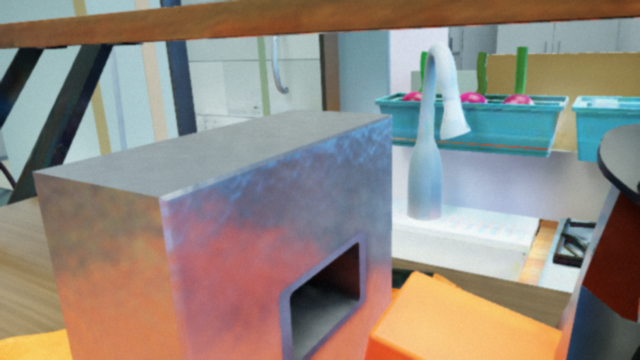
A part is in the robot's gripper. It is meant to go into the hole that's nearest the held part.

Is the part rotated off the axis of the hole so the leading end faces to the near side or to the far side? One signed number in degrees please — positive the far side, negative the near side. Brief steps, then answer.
Leading end at (387, 320)
10 mm back along its center line: (426, 339)
If it were straight, that would be at (427, 332)
The difference has a component of 2.0 px to the far side
At about 1.2 px/mm, that's 2.0 / 1.2 = 1.7 mm
Its tail end leans asin(1.7 / 10) = 10° that way, so its leading end points to the near side
So: -10
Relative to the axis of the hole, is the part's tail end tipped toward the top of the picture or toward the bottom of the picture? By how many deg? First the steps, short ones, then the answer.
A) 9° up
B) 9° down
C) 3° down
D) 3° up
Leading end at (387, 320)
10 mm back along its center line: (426, 339)
If it were straight, that would be at (427, 332)
The difference has a component of 6.9 px toward the bottom of the picture
At about 4.44 px/mm, that's 6.9 / 4.44 = 1.6 mm
Its tail end leans asin(1.6 / 10) = 9° that way, so its leading end points toward the top of the picture
So: B
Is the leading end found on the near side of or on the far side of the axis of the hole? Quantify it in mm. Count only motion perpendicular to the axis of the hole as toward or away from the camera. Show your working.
Leading end at (387, 320), hole at (329, 297)
Gap along the axis ≈ 15.7 mm
Pushed straight in, it lands at (331, 304)
Its miss has a component of 3.8 px to the far side
Scale that way ≈ 1.77 px/mm
Offset = 3.8 / 1.77 = 2.1 mm
So: far side, 2.1 mm
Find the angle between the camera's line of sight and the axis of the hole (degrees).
63°
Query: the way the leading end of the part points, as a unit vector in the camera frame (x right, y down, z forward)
[-0.86, -0.31, 0.40]
